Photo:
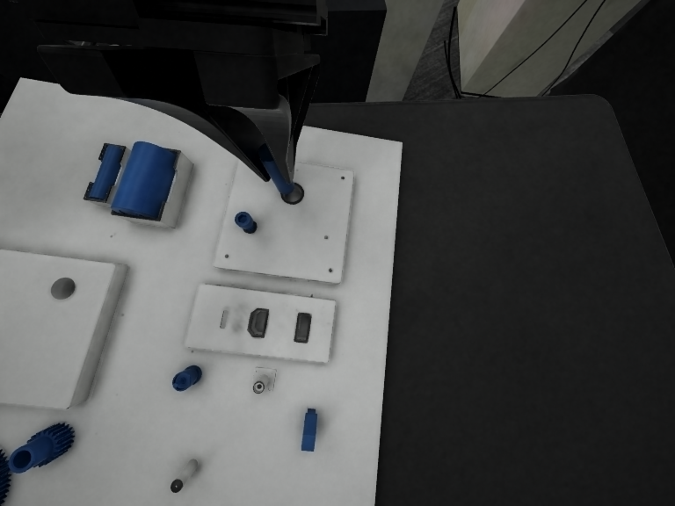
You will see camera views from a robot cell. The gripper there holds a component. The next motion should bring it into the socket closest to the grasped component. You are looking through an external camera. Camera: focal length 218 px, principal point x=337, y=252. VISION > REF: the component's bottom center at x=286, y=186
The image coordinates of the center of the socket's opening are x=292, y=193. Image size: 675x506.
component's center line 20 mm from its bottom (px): x=280, y=175
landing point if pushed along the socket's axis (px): x=286, y=188
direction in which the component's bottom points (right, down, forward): [-0.01, 0.18, 0.98]
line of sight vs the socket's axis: 26.6°
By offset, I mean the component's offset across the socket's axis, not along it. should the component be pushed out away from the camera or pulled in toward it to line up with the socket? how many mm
pulled in toward the camera, 5.8 mm
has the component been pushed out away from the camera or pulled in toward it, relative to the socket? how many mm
pushed out away from the camera, 5.8 mm
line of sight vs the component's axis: 29.6°
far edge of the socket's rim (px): x=289, y=185
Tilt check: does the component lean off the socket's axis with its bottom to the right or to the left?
right
